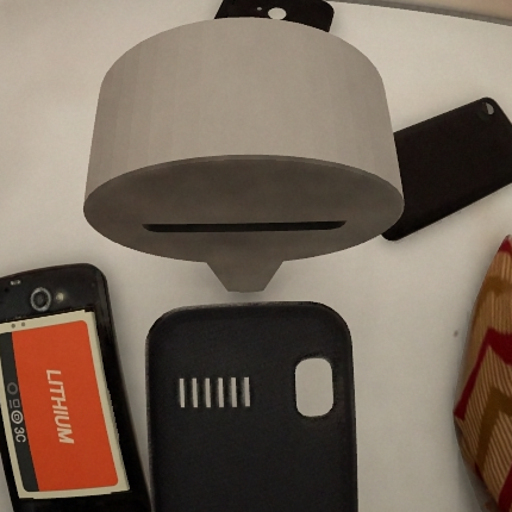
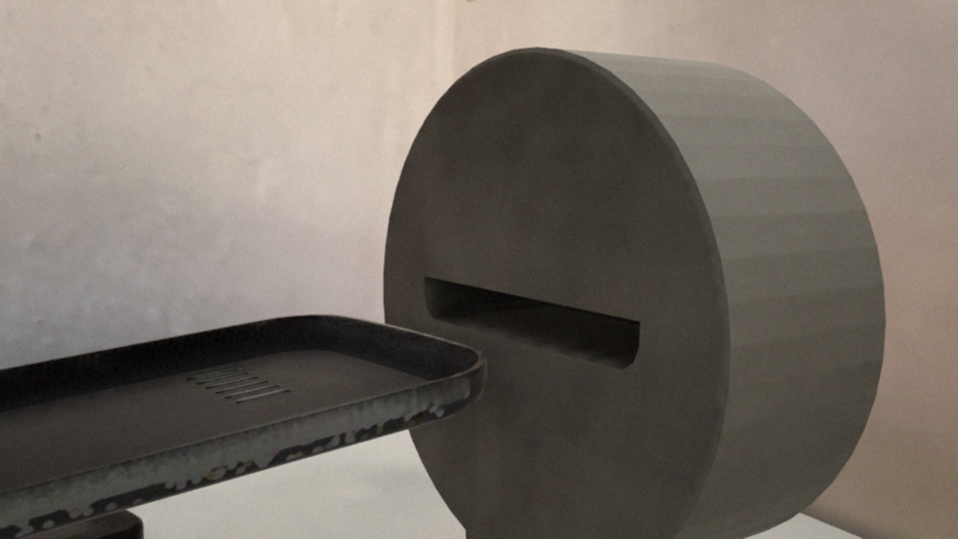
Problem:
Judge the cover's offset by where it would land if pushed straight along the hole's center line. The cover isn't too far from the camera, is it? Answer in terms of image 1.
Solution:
Yes, it is.
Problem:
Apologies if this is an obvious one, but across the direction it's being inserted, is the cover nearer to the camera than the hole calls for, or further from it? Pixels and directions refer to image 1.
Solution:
further
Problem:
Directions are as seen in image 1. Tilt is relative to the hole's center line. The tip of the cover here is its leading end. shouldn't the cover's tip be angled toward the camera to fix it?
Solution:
no
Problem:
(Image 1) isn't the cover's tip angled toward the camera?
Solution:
yes
